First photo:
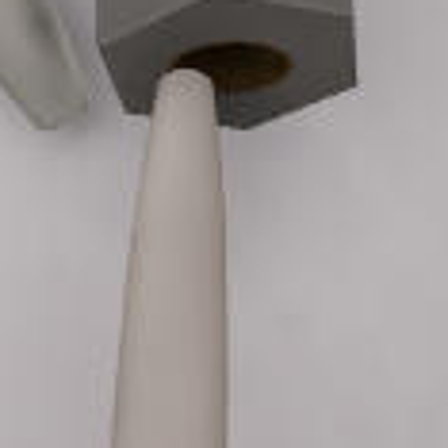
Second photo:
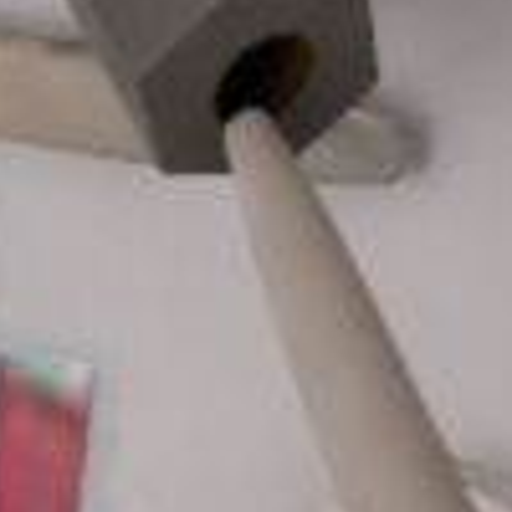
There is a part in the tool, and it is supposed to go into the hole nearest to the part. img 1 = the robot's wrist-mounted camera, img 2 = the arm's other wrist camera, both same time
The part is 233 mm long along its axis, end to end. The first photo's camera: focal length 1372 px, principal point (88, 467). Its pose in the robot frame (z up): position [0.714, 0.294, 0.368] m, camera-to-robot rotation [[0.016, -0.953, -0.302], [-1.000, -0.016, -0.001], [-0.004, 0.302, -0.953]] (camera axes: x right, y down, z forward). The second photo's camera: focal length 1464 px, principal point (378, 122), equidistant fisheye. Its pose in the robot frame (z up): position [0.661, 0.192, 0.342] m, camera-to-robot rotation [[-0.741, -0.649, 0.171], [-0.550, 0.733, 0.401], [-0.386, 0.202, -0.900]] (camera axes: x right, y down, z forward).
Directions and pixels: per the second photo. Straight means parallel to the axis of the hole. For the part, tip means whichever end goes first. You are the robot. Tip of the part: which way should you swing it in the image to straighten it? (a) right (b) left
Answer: b

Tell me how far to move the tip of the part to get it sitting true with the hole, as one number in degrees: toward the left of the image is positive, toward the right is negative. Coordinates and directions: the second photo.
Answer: 7°

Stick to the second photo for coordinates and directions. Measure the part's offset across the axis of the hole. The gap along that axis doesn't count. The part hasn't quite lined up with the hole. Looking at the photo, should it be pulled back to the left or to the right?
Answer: It should be pulled back to the right.

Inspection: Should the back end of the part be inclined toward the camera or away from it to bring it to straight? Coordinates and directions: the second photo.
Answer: The back end should be inclined 3° away from the camera.

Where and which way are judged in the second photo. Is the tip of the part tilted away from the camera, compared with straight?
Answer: Yes

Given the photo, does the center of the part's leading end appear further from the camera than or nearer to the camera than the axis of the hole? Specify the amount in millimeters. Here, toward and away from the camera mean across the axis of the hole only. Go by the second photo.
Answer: further, 3.5 mm
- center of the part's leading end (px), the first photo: (186, 76)
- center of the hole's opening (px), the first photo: (231, 68)
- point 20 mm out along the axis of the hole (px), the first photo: (236, 202)
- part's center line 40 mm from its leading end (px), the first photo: (174, 342)
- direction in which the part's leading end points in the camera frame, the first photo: [0.06, -0.95, 0.32]
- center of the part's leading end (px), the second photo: (244, 122)
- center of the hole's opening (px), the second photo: (263, 81)
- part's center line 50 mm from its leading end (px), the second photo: (369, 416)
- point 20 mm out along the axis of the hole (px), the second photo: (328, 181)
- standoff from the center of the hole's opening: 1.2 mm
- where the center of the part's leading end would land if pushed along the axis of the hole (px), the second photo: (240, 116)
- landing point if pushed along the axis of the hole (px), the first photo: (185, 68)

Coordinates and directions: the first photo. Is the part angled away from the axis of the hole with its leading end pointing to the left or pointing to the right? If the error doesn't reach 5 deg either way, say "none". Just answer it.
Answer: none

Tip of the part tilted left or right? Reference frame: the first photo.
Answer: Right
